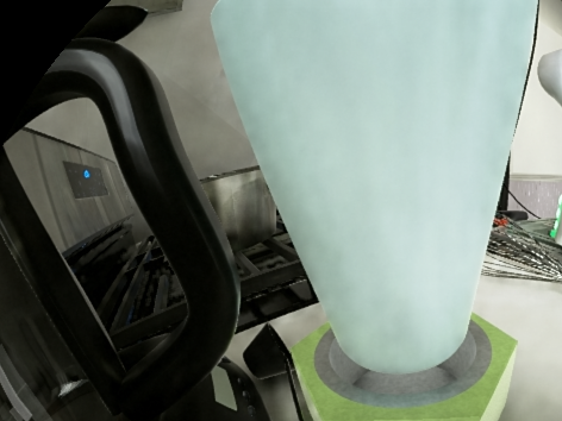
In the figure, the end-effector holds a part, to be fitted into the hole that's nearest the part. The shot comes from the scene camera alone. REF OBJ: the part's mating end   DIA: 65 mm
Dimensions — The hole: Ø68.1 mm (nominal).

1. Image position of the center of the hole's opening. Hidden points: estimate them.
[402, 343]

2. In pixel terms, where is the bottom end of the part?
[402, 326]

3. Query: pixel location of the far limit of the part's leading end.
[399, 289]

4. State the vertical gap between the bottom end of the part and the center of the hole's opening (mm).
9.2 mm

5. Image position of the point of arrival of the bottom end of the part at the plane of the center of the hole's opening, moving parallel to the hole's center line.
[403, 343]

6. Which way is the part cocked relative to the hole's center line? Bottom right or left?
right

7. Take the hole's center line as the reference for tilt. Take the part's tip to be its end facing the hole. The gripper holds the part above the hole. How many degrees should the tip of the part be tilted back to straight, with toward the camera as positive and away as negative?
+12.1°

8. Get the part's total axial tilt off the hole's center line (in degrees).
12.2 degrees
